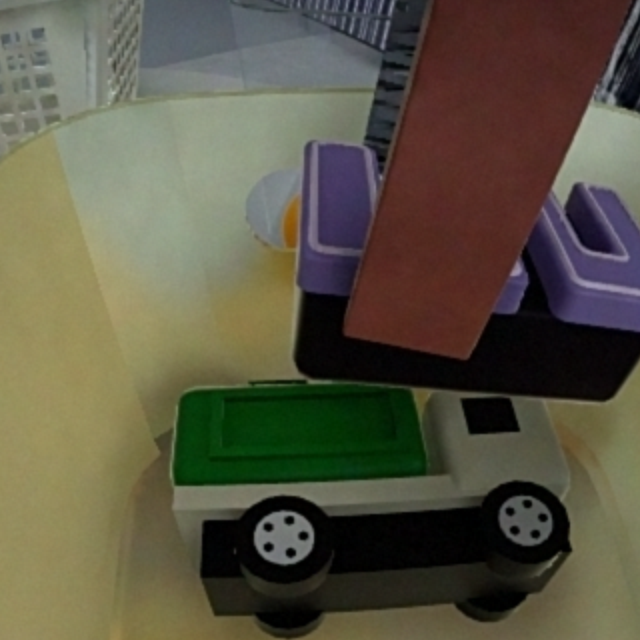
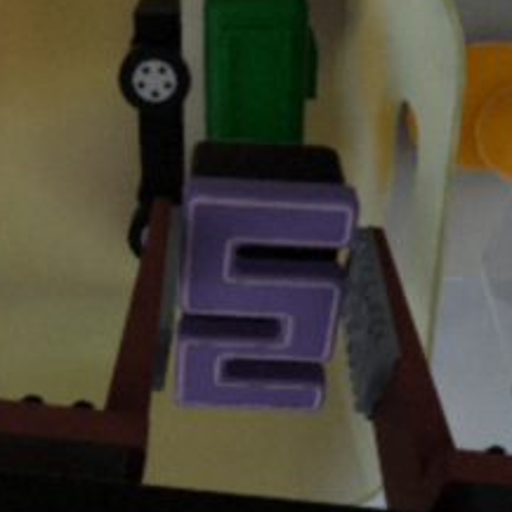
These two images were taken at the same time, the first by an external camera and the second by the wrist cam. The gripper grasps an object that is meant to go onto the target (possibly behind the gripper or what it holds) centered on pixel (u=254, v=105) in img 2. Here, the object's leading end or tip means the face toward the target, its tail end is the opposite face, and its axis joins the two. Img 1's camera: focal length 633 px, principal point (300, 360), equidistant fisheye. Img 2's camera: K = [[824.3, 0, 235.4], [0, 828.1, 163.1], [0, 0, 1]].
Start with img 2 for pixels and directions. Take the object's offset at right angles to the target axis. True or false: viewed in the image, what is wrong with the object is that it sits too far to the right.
False

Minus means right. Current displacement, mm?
2 mm

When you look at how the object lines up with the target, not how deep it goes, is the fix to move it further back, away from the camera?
No

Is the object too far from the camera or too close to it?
Too far from the camera, by 29 mm.

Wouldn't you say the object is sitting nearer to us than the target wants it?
No

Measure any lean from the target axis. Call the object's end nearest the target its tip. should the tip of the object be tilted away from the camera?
yes

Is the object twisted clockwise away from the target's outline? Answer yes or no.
Yes

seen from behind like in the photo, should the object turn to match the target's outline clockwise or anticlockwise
anticlockwise

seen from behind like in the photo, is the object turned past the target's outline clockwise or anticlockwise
clockwise
